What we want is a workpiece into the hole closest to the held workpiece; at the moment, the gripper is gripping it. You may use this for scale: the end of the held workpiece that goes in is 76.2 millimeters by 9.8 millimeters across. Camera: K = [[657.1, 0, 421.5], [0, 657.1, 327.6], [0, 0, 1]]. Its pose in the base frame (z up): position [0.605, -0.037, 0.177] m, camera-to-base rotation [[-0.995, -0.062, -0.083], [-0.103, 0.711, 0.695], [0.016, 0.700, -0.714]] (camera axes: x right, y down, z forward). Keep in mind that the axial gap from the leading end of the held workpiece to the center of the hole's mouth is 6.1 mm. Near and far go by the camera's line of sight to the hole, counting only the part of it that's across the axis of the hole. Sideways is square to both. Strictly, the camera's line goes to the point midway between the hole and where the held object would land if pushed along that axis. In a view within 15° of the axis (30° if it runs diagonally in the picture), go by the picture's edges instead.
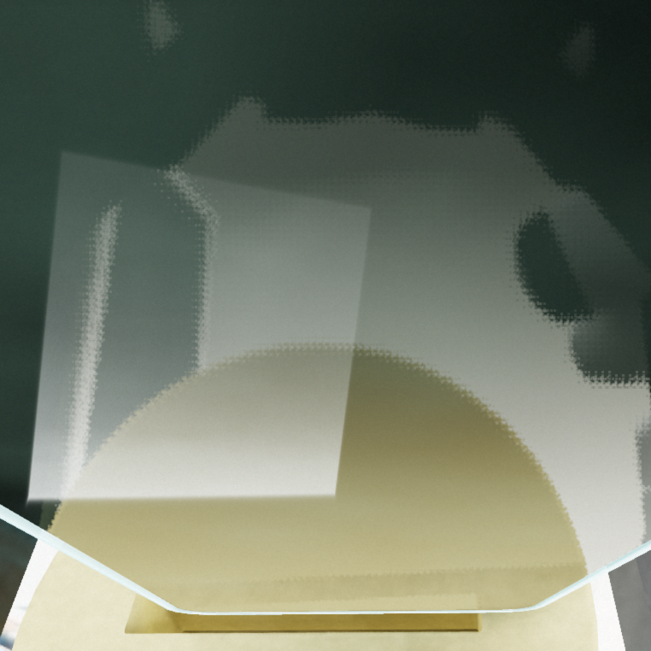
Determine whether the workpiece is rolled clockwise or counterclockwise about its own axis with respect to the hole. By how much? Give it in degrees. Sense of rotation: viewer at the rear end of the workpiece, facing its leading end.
Counterclockwise, 2.2 deg
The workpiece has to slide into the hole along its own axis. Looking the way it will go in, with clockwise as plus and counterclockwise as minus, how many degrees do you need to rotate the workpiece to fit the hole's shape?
+2.2°
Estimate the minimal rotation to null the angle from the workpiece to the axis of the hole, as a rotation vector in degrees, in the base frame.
[15, 2, 8]
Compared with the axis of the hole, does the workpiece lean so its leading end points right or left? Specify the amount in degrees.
Left, 1.4 deg
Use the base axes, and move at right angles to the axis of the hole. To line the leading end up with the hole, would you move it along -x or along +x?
+x
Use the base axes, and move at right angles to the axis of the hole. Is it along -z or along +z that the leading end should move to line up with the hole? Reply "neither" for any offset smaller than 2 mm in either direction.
neither
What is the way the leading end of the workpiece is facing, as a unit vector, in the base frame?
[-0.01, 0.96, -0.27]
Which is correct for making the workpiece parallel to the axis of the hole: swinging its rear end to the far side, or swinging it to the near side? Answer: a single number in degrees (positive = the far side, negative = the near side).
17.4
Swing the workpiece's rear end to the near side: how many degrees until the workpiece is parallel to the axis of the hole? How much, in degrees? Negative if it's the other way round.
-17.4
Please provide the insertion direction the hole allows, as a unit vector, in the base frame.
[-0.16, 0.99, 0.00]
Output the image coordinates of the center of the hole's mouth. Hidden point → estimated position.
(304, 604)
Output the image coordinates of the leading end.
(360, 589)
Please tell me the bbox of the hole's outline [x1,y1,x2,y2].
[123, 575, 482, 633]
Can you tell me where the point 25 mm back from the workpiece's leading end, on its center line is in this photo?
(362, 568)
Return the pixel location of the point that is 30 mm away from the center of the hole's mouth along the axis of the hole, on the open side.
(276, 538)
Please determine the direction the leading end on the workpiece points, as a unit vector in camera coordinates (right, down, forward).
[-0.09, 0.50, 0.86]
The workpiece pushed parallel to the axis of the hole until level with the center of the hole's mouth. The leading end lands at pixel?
(363, 601)
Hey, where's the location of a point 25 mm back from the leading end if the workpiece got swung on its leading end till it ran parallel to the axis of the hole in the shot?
(345, 532)
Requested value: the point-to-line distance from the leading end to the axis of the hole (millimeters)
13 mm
